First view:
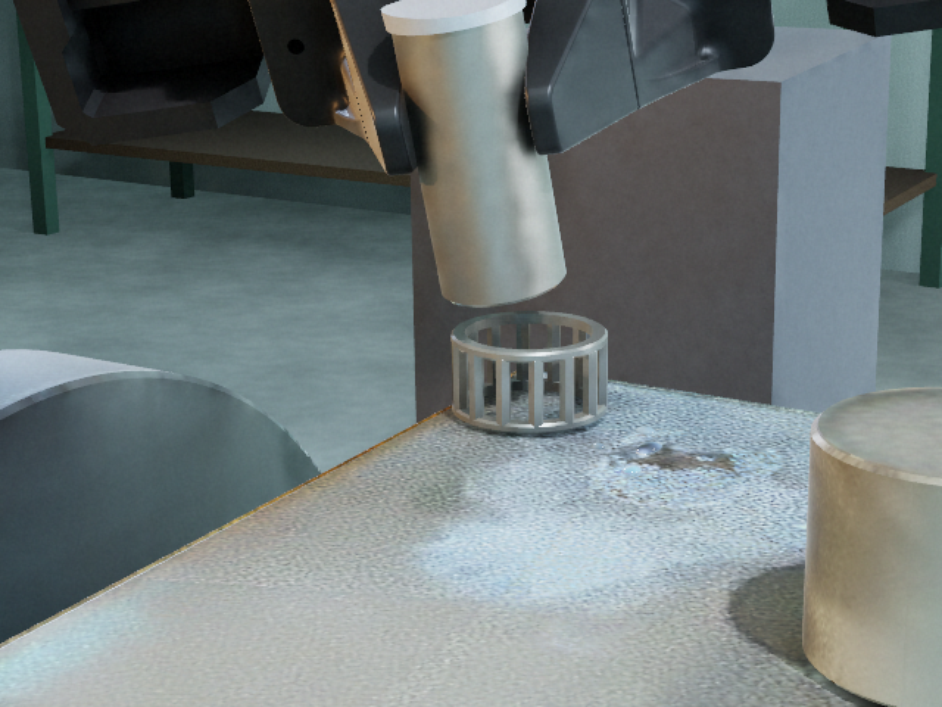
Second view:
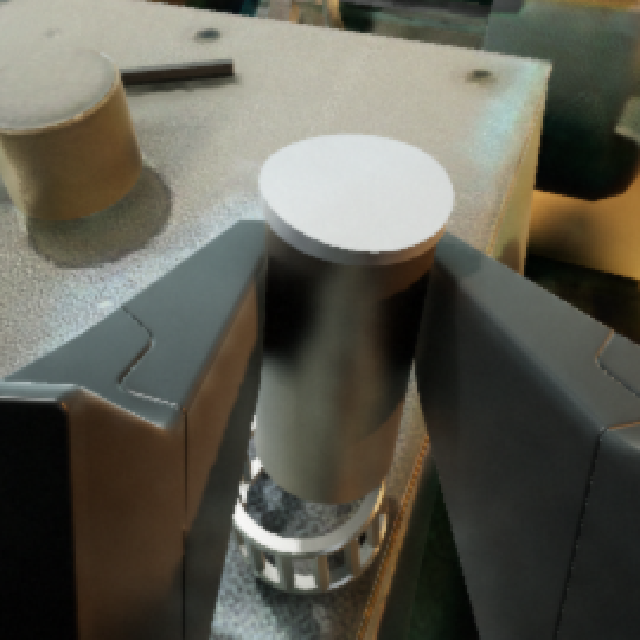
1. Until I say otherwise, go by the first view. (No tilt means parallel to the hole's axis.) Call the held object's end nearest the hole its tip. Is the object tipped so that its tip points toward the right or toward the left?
Its tip points toward the right.
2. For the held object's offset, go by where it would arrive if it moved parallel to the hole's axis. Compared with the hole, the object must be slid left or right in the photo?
Right
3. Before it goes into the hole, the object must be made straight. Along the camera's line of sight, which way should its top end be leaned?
Away from the camera
